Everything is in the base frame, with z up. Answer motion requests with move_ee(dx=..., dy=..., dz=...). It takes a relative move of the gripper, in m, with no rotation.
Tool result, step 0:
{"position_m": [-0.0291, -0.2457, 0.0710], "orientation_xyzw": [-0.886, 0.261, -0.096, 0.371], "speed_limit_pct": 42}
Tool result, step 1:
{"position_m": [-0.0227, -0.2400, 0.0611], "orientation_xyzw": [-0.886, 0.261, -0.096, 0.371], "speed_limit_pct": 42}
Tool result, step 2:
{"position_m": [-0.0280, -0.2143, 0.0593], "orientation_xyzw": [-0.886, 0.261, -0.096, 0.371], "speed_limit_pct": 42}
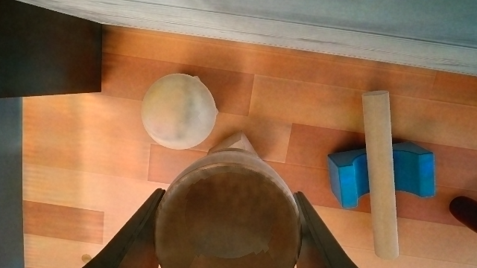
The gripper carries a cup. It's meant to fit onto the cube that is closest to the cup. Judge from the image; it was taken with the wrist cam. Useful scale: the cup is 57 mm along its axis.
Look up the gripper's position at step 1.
[-0.0227, -0.2400, 0.0611]
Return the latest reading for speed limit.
42%
